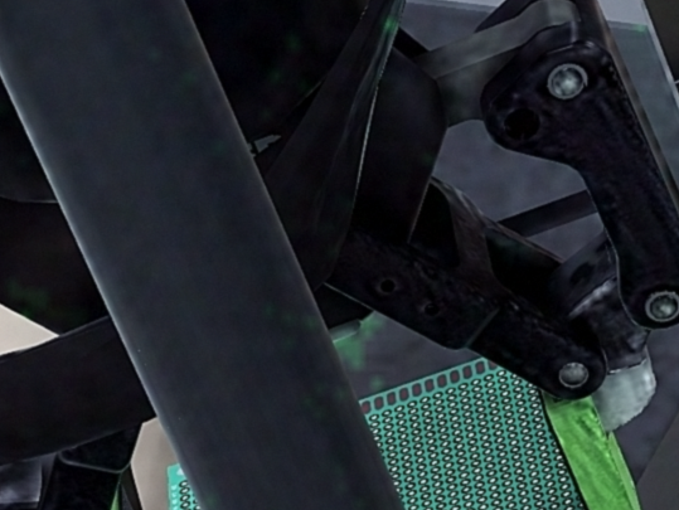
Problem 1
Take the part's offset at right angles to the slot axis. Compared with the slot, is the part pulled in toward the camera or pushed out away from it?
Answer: Pulled in
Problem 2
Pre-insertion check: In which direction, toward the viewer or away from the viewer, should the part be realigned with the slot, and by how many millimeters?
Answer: Away from the viewer, 9.3 mm
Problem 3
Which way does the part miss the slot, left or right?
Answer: left
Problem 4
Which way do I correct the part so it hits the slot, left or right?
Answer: right
